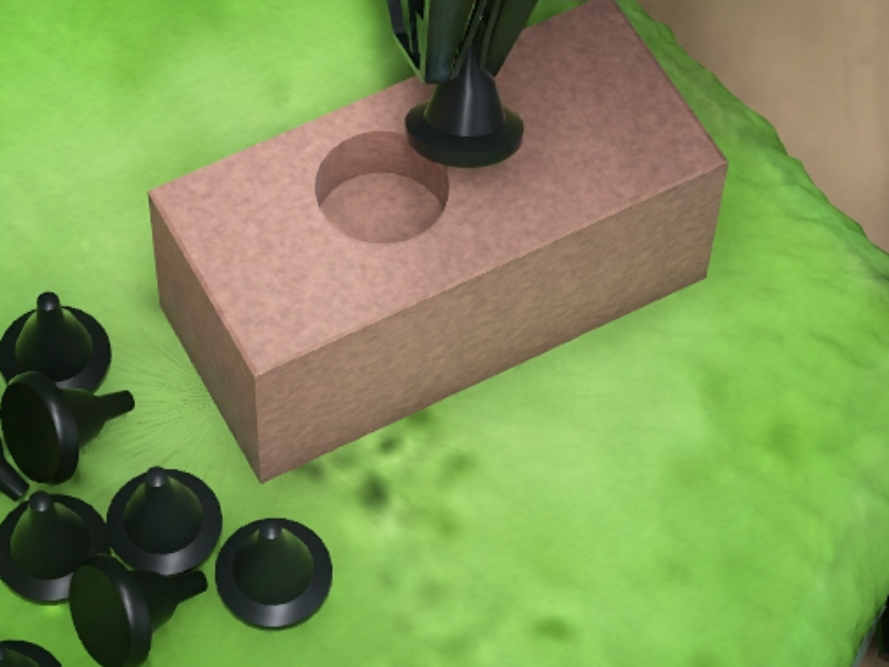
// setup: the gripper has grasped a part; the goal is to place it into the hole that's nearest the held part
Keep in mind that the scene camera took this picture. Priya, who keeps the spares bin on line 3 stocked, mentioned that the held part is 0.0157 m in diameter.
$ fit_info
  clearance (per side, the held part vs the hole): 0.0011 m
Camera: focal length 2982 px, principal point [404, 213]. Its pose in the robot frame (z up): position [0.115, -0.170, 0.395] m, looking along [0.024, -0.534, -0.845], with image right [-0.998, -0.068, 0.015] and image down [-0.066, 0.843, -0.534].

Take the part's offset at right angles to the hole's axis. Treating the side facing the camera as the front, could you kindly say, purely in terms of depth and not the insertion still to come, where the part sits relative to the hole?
Behind it
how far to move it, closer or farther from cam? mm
closer, 3.2 mm
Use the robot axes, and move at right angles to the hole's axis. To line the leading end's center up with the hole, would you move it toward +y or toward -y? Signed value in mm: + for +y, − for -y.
3.5
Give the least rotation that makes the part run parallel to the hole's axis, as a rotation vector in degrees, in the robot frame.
[-28, 0, 0]
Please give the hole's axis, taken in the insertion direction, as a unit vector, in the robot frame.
[0.00, 0.00, -1.00]
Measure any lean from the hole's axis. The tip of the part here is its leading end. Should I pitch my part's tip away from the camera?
Yes.
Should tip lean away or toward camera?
away
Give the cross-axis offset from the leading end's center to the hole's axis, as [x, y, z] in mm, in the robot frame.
[10.4, 3.5, 0.0]
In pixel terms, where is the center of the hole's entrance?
[382, 186]
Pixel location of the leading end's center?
[463, 142]
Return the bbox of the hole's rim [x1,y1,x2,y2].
[314, 130, 449, 244]
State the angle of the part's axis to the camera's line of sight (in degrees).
62
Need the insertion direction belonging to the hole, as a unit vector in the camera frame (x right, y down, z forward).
[-0.01, 0.53, 0.85]
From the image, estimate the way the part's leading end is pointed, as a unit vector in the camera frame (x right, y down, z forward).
[-0.05, 0.87, 0.50]
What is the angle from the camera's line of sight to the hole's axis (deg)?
33
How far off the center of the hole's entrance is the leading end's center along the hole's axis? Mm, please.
6.7 mm
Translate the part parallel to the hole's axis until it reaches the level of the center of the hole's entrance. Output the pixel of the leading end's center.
[461, 169]
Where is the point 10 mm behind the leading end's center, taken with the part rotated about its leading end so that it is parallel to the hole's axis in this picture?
[465, 99]
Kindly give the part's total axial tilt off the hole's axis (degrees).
28
